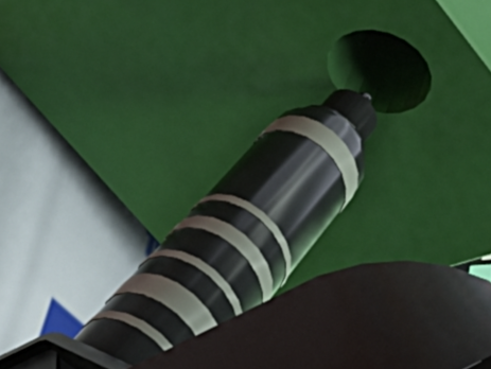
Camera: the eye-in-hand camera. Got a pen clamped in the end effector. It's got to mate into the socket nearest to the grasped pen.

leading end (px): (366, 95)
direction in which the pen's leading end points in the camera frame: [0.51, -0.44, 0.74]
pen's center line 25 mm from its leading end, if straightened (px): (309, 240)
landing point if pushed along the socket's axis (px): (370, 85)
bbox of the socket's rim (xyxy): [327, 29, 431, 113]
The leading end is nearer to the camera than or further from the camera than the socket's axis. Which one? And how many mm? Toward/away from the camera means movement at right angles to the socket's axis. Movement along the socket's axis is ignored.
2.6 mm further
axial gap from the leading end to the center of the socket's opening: 1.9 mm
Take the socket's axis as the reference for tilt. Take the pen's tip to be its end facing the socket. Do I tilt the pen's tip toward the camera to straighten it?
Yes.
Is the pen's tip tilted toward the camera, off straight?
No.
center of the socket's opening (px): (378, 72)
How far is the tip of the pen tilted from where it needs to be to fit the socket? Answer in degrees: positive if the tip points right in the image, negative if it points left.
+13°
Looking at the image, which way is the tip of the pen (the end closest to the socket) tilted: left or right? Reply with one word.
right
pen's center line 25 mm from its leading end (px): (267, 211)
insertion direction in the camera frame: [0.32, -0.56, 0.76]
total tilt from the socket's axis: 13°
